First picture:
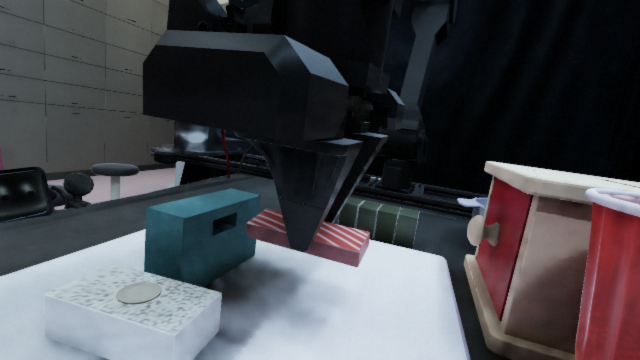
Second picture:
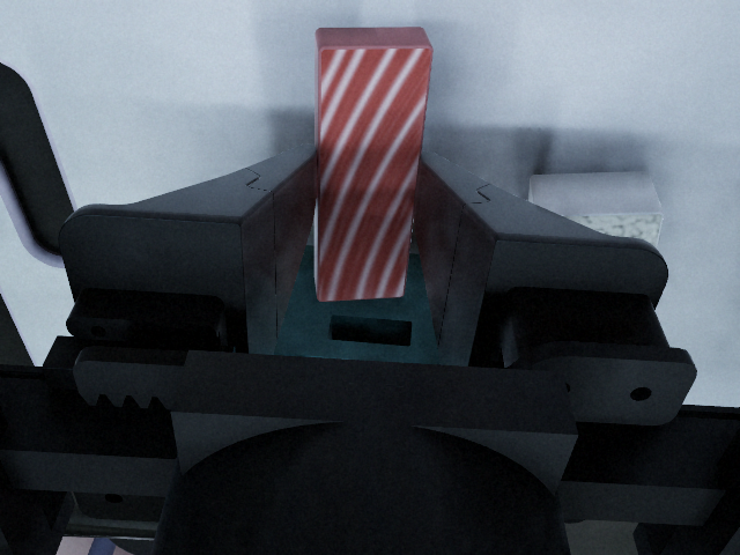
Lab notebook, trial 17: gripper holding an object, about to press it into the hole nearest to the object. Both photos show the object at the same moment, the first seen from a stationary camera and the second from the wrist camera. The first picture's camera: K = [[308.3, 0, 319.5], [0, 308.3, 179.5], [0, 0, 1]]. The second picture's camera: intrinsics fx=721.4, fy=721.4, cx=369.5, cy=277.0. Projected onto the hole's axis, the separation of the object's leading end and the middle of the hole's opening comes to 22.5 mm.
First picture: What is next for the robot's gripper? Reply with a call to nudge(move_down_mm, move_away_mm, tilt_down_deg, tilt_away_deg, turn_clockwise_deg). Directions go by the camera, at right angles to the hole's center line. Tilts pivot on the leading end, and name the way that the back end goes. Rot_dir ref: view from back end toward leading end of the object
nudge(6.6, -1.1, 0, 1, 13)
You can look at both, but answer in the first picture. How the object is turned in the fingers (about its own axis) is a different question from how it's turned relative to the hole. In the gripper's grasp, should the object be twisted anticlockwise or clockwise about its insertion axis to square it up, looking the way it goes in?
Clockwise
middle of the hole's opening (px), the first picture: [225, 223]
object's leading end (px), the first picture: [256, 221]
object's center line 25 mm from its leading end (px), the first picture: [289, 230]
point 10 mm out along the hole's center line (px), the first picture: [237, 226]
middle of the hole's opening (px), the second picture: [370, 330]
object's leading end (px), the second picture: [359, 288]
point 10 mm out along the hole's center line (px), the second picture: [371, 307]
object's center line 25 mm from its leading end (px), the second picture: [363, 219]
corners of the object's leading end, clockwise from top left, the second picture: [314, 278], [399, 274], [404, 298], [316, 303]
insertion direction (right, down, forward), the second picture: [-0.03, 0.75, 0.66]
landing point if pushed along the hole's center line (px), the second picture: [357, 342]
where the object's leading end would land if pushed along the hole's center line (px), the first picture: [229, 214]
